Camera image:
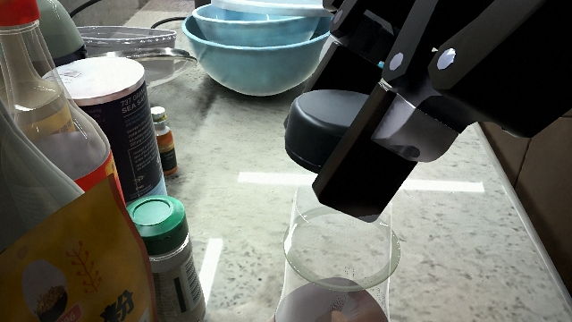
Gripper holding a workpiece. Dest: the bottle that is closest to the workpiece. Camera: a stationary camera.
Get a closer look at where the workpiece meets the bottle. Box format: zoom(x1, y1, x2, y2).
zoom(250, 80, 440, 270)
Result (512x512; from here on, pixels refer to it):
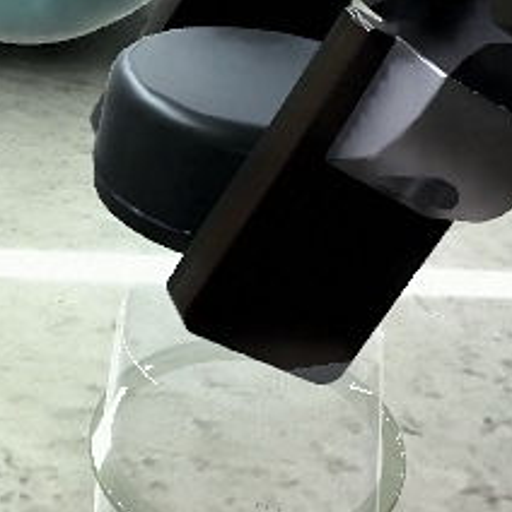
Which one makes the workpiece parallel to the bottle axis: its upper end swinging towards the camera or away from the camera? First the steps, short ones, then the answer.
If it were straight, the workpiece would be seen about 57° from end-on
It's seen about 65° from end-on
Its upper end leans 65 - 57 = 8° away from the camera, so its bottom points towards the camera
=> towards
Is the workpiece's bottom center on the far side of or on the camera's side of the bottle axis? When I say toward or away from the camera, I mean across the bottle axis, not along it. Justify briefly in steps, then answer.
Bottom at (247, 196), bottle at (249, 321)
Gap along the axis ≈ 5.2 mm
Pushed straight on, it lands at (245, 230)
Its miss has a component of 89.9 px away from the camera
Scale that way ≈ 4.87 px/mm
Offset = 89.9 / 4.87 = 18.5 mm
=> far side
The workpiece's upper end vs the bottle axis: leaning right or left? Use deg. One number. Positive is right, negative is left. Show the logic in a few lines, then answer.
Bottom at (247, 196)
10 mm back along its center line: (261, 123)
If it were straight, that would be at (252, 127)
The difference has a component of 8.6 px right
At about 8.29 px/mm, that's 8.6 / 8.29 = 1.0 mm
Its upper end leans asin(1.0 / 10) = 6° that way, so its bottom points left
=> +6
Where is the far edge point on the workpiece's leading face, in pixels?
(251, 135)
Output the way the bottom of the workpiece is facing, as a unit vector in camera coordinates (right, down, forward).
[-0.12, 0.88, 0.46]
